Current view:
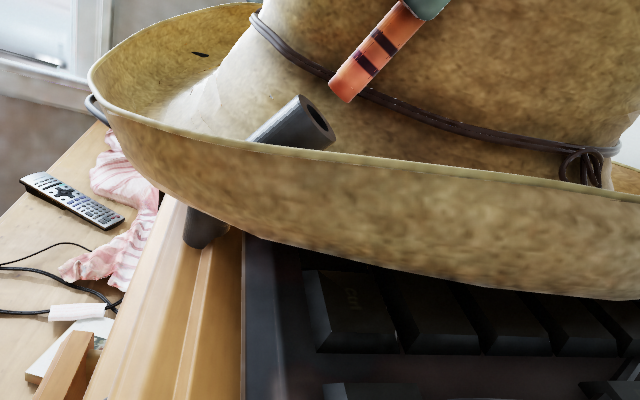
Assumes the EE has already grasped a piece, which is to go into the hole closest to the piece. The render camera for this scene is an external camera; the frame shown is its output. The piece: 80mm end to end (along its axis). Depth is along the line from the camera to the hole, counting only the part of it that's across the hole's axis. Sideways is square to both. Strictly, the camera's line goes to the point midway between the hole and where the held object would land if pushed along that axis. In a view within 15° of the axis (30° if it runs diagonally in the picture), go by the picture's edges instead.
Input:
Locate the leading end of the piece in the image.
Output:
[337, 93]
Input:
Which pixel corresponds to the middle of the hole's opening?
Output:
[317, 117]
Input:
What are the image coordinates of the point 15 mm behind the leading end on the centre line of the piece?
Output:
[377, 49]
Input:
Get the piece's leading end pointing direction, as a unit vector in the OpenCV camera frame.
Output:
[-0.66, 0.65, 0.38]
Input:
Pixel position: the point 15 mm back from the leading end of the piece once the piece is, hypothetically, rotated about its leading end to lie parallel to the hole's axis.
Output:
[383, 55]
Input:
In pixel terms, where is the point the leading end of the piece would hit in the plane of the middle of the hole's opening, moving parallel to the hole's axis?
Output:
[314, 113]
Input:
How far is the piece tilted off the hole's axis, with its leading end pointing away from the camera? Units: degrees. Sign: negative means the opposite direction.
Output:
2
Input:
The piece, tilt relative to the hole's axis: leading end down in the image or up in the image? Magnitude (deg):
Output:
8 degrees down
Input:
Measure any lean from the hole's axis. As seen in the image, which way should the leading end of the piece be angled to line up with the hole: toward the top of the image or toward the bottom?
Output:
top
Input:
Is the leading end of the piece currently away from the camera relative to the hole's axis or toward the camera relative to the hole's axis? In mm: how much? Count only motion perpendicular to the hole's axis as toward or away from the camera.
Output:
0.1 mm toward
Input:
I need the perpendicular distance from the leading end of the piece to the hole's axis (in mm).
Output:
1.6
